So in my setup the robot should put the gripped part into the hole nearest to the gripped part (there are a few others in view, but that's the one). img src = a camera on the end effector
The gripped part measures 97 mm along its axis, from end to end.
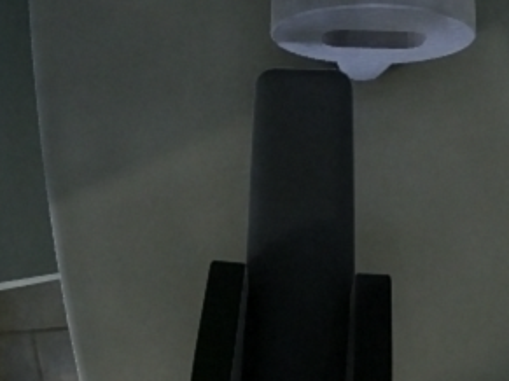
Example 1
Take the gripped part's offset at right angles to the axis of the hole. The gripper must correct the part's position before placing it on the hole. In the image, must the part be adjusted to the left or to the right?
To the right
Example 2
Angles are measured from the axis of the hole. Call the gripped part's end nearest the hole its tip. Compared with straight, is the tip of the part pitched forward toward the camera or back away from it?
The tip is pitched back away from the camera.
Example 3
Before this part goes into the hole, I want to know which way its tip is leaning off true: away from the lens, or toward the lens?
Away from the lens
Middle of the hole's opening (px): (373,39)
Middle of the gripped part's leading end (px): (303,73)
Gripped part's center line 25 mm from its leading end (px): (302,171)
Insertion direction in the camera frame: [0.04, -0.96, 0.29]
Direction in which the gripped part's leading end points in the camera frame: [0.03, -0.87, 0.49]
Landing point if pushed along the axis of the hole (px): (305,37)
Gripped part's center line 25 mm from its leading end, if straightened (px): (300,174)
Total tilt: 12°
